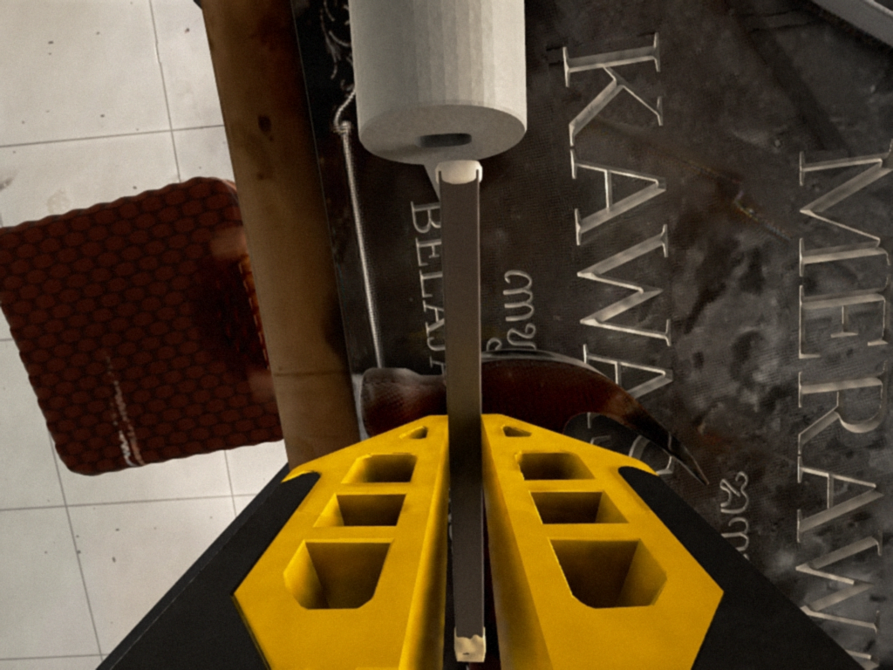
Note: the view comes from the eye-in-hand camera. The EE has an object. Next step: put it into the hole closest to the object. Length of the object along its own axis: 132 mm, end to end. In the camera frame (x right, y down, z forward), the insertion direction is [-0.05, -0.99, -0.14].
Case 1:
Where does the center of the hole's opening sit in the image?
(442, 140)
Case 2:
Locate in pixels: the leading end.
(458, 161)
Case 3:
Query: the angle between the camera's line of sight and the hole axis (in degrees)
72°
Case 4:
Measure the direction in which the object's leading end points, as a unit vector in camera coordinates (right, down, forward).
[-0.03, -0.97, -0.24]
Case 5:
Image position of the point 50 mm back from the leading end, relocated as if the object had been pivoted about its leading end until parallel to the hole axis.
(469, 400)
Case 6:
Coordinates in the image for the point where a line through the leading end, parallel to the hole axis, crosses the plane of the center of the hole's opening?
(457, 142)
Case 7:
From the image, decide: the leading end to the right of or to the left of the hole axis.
right
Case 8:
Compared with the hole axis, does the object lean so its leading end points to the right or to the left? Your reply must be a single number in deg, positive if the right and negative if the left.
1
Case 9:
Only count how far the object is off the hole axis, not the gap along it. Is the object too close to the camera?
No.
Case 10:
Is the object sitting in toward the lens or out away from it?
out
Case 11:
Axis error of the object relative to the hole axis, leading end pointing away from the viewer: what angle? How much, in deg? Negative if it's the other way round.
-6
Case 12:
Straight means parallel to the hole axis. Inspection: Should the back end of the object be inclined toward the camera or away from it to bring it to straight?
The back end should be inclined 6° toward the camera.
